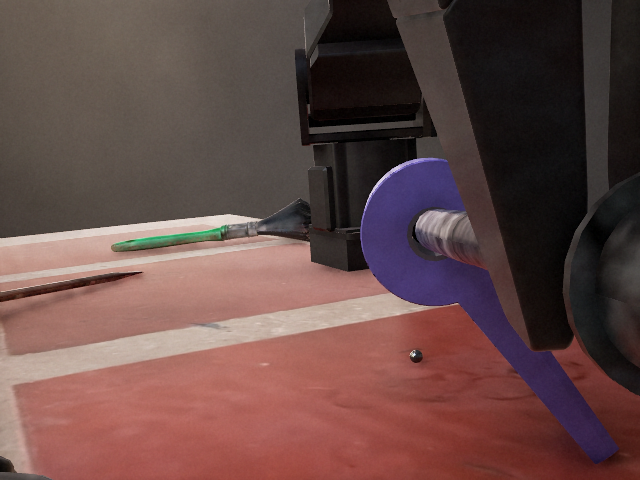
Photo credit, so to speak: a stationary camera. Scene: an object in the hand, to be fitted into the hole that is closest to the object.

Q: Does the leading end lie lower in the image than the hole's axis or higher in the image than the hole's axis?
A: higher
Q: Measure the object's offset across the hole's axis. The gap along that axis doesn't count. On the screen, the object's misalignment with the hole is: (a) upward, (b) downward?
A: (a) upward
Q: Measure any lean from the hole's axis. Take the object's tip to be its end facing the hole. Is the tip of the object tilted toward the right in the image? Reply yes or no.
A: no
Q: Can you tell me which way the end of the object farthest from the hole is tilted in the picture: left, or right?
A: Right
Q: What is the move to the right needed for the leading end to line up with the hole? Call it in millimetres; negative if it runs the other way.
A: 0.3
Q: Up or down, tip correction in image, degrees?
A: Up 4°
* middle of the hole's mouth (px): (434, 234)
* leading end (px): (434, 229)
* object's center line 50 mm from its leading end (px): (491, 241)
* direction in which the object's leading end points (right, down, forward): [-0.02, -0.05, 1.00]
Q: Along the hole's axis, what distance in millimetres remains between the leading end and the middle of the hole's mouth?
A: Can't tell exactly from nearly end-on: roughly 0 to 14 mm. A look from the side would settle it.
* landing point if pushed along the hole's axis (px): (433, 227)
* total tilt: 8 degrees
